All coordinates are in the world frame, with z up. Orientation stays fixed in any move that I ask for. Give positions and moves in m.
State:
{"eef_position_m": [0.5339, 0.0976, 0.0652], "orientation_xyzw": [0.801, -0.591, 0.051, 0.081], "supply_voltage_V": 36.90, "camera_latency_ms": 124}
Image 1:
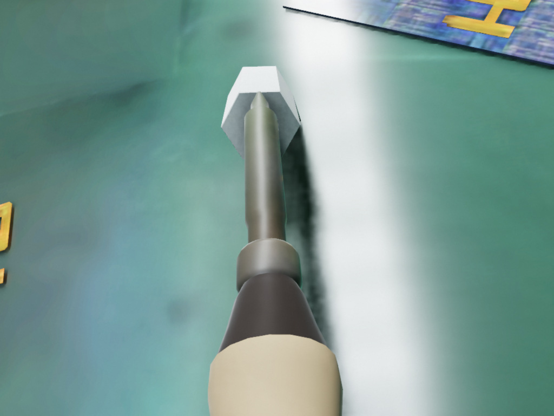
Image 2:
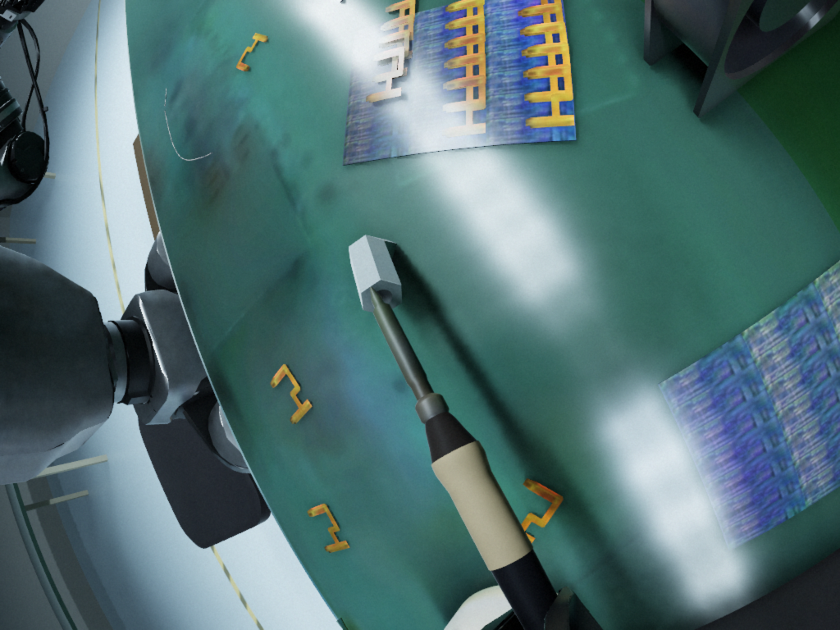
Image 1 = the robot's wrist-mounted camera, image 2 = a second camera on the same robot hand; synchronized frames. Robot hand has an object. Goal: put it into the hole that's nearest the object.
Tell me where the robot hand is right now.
[0.5339, 0.0976, 0.0652]
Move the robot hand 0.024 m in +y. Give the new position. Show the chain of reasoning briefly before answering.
Now at [0.5339, 0.0976, 0.0652]
Move by [0.0000, 0.0240, 0.0000]
x: 0.5339 + 0.0000 = 0.5339
y: 0.0976 + 0.0240 = 0.1216
z: 0.0652 + 0.0000 = 0.0652
=> [0.5339, 0.1216, 0.0652]
